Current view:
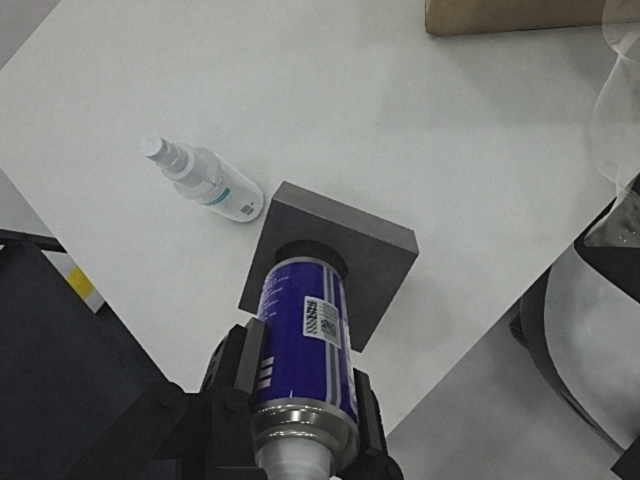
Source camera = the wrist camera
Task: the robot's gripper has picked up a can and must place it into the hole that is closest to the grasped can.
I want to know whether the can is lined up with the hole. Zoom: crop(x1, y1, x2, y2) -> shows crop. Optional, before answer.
crop(140, 140, 480, 480)
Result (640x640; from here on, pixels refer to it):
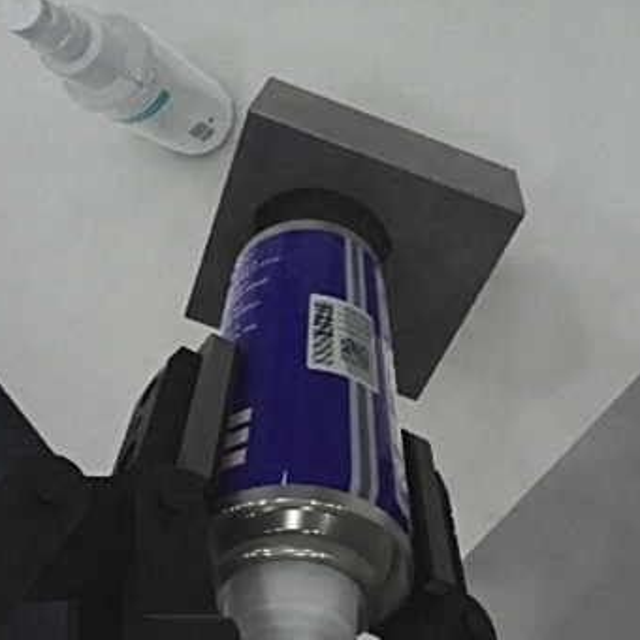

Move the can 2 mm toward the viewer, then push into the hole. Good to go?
No. That move goes the wrong way. Tilt the can's tail end 8 degrees to the left, pivoting on its leading end. Move the can 2 mm away from the viewer. Then slide it straight in.
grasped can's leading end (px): (308, 281)
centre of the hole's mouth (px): (316, 255)
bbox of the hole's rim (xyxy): [241, 187, 393, 316]
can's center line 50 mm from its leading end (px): (301, 411)
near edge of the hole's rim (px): (334, 190)
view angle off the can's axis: 37 degrees
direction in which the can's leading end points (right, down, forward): [-0.01, -0.48, 0.88]
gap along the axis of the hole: 18 mm
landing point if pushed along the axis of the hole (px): (317, 249)
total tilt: 8 degrees
